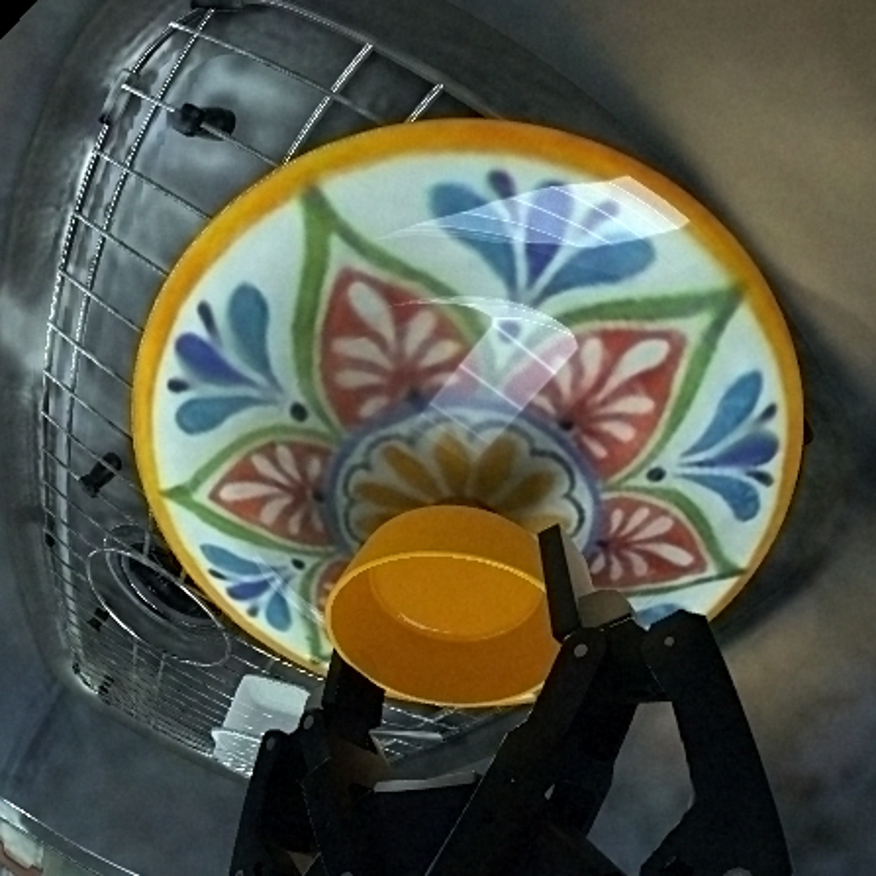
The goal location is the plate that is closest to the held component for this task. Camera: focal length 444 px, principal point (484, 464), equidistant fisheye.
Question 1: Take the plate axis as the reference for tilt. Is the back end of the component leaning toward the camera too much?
Yes
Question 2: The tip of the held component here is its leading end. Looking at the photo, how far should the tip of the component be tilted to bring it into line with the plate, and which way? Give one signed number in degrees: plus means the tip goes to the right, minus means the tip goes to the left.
-2°
